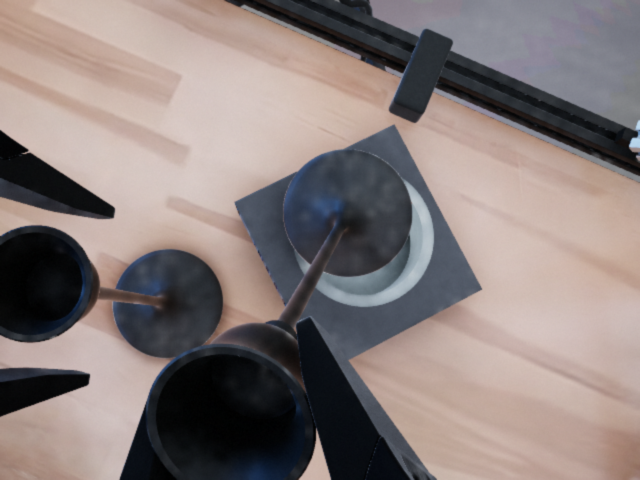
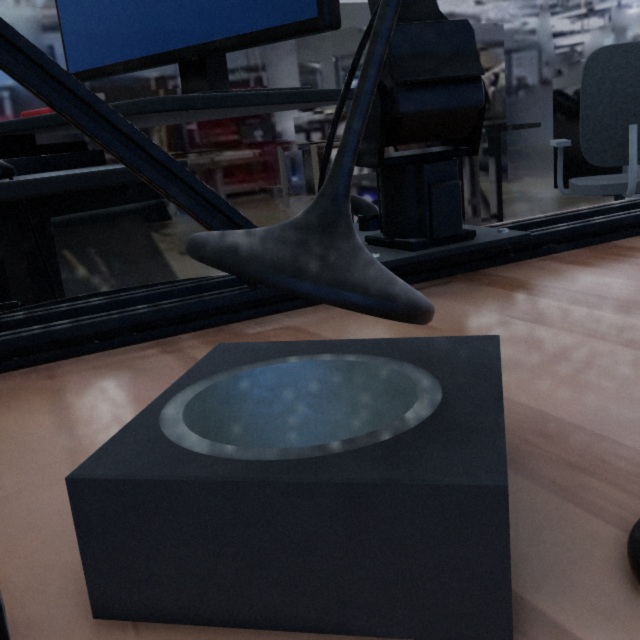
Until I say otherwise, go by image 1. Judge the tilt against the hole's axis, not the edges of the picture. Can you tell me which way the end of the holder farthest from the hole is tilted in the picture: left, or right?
Left
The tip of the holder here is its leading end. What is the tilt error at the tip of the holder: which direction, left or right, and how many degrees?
Right, 12°
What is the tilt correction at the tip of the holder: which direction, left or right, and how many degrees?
Left, 12°
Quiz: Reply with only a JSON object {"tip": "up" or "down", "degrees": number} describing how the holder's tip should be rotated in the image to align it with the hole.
{"tip": "down", "degrees": 20}
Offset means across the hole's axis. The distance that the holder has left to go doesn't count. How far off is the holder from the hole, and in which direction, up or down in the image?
6.8 mm up
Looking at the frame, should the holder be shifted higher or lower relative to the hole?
Lower
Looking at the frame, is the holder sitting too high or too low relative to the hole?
Too high
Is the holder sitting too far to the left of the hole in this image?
Yes
